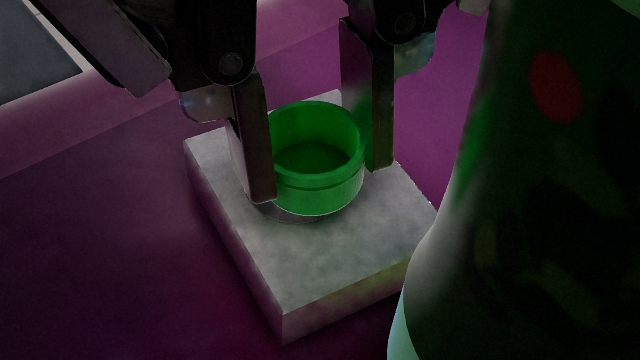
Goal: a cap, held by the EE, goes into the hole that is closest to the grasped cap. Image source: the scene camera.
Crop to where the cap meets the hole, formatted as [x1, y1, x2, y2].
[200, 110, 410, 320]
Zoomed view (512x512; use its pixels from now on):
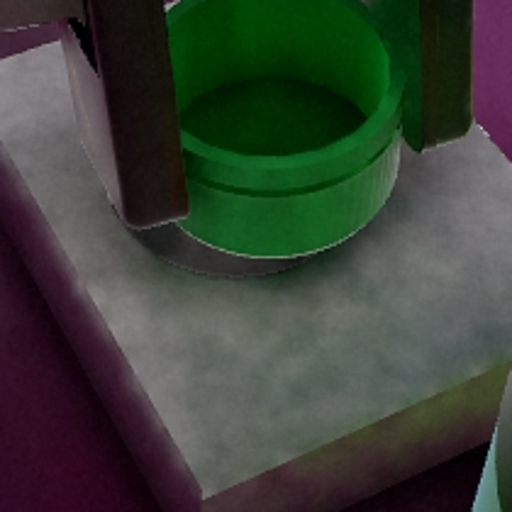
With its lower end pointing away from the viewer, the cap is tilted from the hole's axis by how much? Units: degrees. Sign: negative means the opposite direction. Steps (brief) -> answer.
If it were straight, the cap would be seen about 40° from end-on
It's seen about 42° from end-on
Its rear end leans 42 - 40 = 2° away from the viewer, so its lower end points toward the viewer
=> -2
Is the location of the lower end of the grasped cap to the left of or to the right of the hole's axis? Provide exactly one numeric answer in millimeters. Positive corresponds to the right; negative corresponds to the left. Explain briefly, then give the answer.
Lower end at [271, 168], hole at [233, 174]
Gap along the axis ≈ 2.9 mm
Pushed straight in, it lands at [270, 184]
Its miss has a component of 37.1 px to the right
Scale that way ≈ 8.53 px/mm
Offset = 37.1 / 8.53 = 4.3 mm
=> 4.3
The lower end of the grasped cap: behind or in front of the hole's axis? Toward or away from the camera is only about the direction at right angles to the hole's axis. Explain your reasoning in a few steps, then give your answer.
Lower end at [271, 168], hole at [233, 174]
Gap along the axis ≈ 2.9 mm
Pushed straight in, it lands at [270, 184]
Its miss has a component of 7.8 px toward the viewer
Scale that way ≈ 6.52 px/mm
Offset = 7.8 / 6.52 = 1.2 mm
=> in front
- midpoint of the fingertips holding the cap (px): [273, 140]
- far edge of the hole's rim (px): [240, 81]
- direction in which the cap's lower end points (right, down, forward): [0.00, 0.66, 0.75]
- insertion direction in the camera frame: [-0.06, 0.65, 0.76]
